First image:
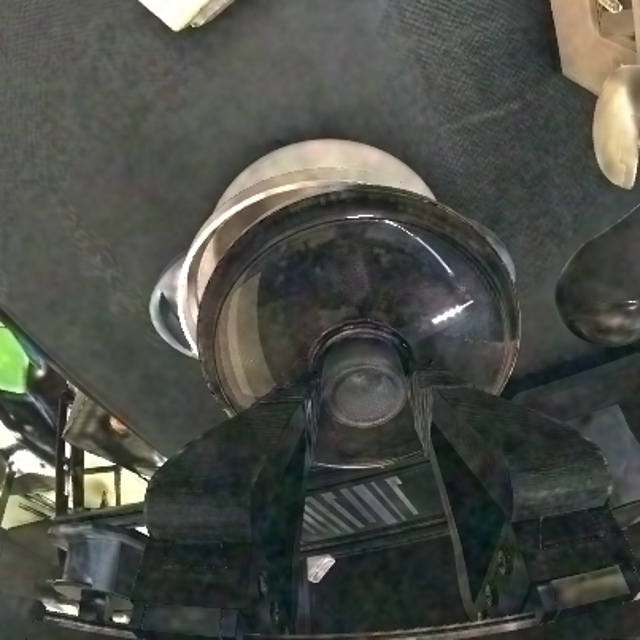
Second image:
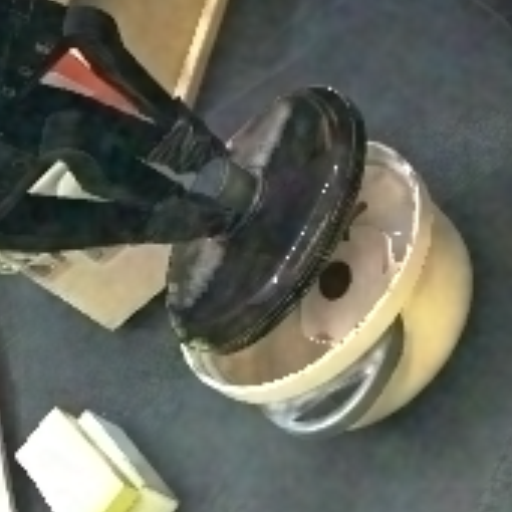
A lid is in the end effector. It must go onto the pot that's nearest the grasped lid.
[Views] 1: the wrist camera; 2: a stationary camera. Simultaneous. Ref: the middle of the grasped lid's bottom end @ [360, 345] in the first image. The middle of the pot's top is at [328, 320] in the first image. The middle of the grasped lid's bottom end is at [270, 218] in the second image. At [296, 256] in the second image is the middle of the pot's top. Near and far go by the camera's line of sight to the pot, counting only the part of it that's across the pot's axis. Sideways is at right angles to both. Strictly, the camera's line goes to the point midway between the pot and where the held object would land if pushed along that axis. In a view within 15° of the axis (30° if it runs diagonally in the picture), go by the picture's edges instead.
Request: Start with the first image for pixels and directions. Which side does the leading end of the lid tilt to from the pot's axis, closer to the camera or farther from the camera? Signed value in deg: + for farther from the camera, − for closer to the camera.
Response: 14
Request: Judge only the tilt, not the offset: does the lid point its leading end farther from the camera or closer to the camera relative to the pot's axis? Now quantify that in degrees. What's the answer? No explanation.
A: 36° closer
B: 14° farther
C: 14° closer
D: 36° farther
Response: B
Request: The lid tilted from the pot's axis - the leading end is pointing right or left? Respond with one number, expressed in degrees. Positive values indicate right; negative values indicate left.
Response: 0
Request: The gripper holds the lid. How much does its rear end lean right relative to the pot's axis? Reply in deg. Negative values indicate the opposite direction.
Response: 0
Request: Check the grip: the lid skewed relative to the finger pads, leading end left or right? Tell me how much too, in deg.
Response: 1° left
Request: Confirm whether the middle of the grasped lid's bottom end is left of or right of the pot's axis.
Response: Right
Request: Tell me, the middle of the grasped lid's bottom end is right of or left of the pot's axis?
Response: Right
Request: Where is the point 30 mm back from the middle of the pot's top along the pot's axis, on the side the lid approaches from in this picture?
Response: [330, 382]
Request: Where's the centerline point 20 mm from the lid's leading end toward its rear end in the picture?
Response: [364, 378]
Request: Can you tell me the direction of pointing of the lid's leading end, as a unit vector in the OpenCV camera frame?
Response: [-0.08, -0.55, 0.83]
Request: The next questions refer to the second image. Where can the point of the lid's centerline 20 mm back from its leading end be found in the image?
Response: [227, 196]
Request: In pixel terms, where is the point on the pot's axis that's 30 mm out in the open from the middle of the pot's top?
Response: [247, 215]
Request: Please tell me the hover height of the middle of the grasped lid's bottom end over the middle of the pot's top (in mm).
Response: 14.8
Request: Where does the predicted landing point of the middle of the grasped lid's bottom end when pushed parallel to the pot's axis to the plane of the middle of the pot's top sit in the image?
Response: [293, 237]
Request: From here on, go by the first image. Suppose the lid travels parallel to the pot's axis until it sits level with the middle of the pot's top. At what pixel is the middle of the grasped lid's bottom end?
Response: [357, 316]
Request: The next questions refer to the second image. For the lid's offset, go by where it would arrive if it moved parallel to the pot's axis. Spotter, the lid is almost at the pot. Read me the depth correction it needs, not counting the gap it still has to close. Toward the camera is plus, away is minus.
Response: +9.9 mm
